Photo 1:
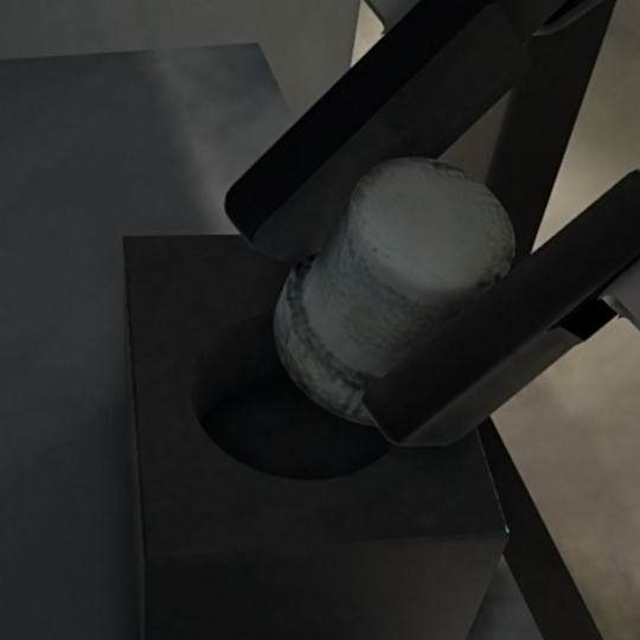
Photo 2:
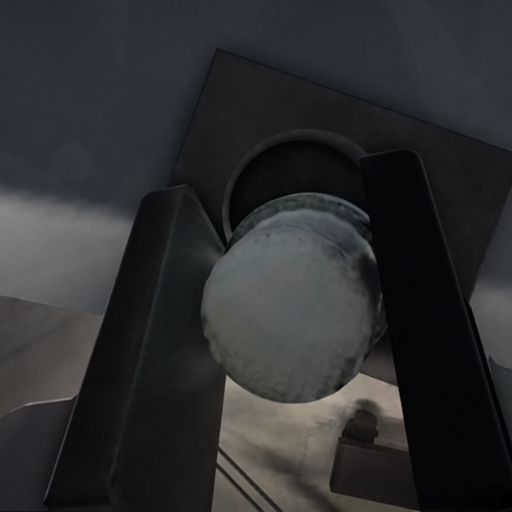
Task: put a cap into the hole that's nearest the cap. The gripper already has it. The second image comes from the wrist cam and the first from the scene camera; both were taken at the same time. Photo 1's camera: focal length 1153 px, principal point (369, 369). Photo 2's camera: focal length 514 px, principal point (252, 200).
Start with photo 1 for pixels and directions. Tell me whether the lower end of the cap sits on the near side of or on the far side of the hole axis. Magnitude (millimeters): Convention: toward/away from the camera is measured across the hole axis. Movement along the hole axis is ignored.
6 mm to the far side
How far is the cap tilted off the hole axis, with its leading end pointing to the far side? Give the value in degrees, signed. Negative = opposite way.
+6.8
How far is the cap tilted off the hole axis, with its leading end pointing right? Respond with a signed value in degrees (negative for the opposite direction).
-10.3
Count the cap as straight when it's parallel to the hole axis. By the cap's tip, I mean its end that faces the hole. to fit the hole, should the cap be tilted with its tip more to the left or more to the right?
right
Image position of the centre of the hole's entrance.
(301, 390)
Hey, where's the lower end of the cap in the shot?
(369, 341)
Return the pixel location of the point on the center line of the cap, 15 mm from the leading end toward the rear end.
(407, 272)
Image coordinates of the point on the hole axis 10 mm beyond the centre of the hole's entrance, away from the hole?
(309, 337)
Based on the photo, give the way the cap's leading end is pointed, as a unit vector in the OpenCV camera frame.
[-0.30, 0.52, 0.80]
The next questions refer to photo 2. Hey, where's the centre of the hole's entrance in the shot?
(307, 213)
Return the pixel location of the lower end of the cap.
(310, 273)
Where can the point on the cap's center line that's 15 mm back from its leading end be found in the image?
(296, 297)
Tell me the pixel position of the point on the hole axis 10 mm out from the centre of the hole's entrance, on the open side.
(312, 214)
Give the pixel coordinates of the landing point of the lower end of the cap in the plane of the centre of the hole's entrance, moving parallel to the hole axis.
(308, 269)
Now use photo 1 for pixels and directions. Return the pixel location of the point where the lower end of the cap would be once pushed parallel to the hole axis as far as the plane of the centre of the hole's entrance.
(363, 367)
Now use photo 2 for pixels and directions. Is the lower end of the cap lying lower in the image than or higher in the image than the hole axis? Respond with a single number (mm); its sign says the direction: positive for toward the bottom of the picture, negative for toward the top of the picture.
+9
